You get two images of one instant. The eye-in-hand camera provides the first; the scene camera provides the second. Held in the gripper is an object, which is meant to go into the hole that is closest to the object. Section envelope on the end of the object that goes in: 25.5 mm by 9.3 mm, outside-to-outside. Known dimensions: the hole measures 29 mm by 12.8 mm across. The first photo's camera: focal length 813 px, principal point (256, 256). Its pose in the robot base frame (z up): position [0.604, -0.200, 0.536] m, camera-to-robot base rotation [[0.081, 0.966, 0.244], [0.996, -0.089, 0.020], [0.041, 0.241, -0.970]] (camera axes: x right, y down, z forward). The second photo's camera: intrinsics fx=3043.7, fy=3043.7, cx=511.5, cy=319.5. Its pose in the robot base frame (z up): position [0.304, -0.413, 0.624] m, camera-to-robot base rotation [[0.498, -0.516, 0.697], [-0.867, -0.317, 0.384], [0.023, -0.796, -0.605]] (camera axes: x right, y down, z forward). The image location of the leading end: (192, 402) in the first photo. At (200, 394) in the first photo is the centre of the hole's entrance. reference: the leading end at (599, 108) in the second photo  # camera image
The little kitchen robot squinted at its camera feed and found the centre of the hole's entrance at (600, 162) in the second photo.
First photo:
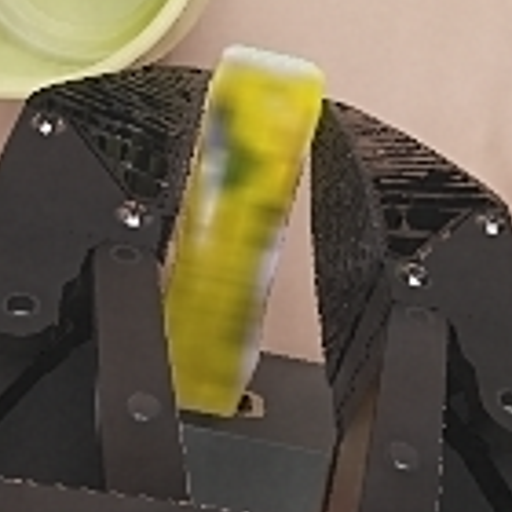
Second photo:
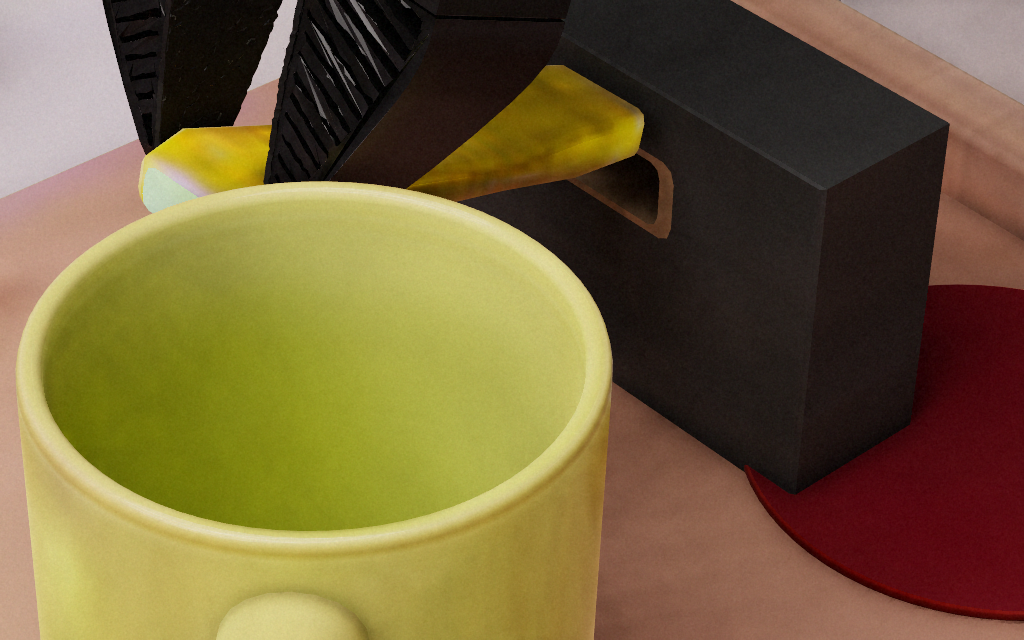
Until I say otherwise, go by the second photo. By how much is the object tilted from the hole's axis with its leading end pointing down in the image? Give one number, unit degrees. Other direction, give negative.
+10
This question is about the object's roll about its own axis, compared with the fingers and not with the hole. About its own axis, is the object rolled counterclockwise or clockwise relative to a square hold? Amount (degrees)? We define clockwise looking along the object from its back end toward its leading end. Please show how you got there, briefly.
Across its leading end, its midline runs from (593, 132) to (605, 85)
Square in the fingers, that would run from (594, 132) to (604, 85)
So it's rolled about 1° clockwise
So: 1° clockwise
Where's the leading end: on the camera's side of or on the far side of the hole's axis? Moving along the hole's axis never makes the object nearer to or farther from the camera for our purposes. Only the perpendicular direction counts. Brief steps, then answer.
The second photo: leading end at (599, 108), hole at (600, 162)
The first photo: leading end at (192, 402), hole at (200, 394)
Let g be the gap along the axis, d the offset away from the second photo's camera, and s the offset downward in the second photo
s ≈ -8.3 mm
In the second photo it looks -4.0 mm out along the axis: 0.81 g + 0.59 d + 0.01 s = -4.0
In the first photo it looks -1.6 mm across the axis (right is positive): 0.68 d - 0.74 s = -1.6
Solving: g = 3.5 mm, d = -11.4 mm
So: Camera's side
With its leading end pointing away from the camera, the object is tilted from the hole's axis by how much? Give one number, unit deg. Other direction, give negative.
+11
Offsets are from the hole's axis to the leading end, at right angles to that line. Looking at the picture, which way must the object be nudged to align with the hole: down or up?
Down
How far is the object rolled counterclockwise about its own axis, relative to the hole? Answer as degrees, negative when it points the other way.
+1
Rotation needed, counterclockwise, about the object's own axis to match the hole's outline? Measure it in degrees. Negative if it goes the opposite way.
-1
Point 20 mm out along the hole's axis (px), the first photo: (216, 327)
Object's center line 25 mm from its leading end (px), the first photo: (211, 323)
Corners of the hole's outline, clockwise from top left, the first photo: (151, 374), (251, 395), (252, 414), (147, 393)
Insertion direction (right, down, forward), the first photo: [-0.23, 0.95, 0.23]
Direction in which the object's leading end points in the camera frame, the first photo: [-0.22, 0.85, 0.47]
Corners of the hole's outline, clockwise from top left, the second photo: (544, 96), (660, 168), (656, 229), (542, 157)
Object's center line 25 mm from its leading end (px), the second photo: (496, 128)
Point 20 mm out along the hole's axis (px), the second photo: (514, 205)
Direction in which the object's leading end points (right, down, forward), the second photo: [0.70, -0.18, 0.69]
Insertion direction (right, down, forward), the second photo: [0.74, -0.39, 0.54]
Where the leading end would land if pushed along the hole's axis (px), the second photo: (613, 101)
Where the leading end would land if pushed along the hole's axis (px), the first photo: (189, 413)
